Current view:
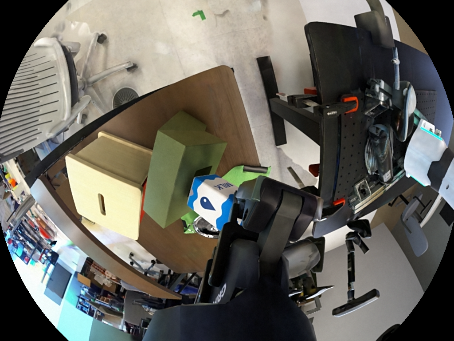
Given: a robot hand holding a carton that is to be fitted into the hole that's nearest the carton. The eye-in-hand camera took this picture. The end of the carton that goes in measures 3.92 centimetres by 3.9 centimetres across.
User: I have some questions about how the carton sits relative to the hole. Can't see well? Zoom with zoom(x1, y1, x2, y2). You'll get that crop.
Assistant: zoom(140, 150, 240, 250)
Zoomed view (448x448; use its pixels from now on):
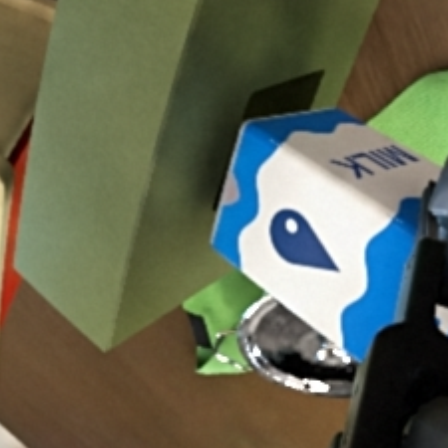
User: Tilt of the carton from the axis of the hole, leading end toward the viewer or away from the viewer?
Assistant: away
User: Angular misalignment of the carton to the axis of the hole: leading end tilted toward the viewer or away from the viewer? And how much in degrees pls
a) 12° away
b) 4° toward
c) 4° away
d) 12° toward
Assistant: a
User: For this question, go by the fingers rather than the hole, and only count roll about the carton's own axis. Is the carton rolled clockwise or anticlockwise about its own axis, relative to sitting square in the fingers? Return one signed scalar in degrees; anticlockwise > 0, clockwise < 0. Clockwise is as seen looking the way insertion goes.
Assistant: +2
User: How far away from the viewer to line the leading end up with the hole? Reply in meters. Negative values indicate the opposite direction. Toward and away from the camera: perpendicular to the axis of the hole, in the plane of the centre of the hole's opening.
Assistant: +0.009
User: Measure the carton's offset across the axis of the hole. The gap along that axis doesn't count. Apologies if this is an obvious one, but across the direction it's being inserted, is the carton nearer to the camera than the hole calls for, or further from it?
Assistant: nearer
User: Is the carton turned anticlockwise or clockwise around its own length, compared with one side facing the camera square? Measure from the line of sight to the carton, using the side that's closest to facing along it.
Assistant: anticlockwise
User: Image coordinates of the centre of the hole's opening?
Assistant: (269, 138)
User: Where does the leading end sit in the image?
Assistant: (269, 173)
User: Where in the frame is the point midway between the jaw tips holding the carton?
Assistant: (436, 275)
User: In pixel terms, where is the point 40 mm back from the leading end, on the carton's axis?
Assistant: (382, 248)
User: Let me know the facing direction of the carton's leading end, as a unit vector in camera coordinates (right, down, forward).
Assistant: [-0.78, -0.41, 0.47]
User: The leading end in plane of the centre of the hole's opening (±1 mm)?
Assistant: no
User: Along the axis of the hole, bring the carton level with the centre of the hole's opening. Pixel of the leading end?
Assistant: (243, 155)
